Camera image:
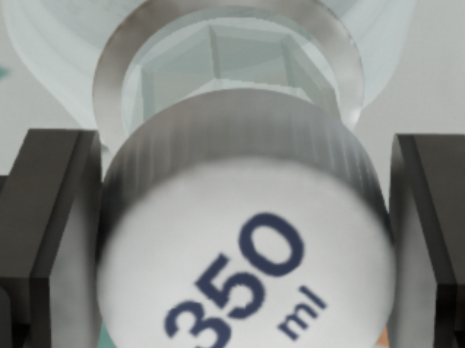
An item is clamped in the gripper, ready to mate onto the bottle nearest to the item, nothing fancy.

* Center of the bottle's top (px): (238, 168)
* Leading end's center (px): (240, 213)
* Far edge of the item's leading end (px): (254, 329)
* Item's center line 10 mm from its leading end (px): (245, 266)
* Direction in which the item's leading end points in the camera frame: [-0.03, -0.46, 0.89]
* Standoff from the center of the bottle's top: 1.1 cm
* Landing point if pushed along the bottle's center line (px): (232, 149)
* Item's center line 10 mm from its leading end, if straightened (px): (247, 275)
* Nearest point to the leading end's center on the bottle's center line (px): (246, 232)

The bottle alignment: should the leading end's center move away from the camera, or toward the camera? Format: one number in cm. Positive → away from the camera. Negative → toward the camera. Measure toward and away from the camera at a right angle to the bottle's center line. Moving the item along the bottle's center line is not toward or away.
0.3

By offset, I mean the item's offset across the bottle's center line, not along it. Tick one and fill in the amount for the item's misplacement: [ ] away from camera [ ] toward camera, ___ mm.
Toward camera, 3 mm

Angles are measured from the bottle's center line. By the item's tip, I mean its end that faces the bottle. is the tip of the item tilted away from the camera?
yes

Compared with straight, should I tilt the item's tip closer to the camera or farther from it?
Closer to the camera.
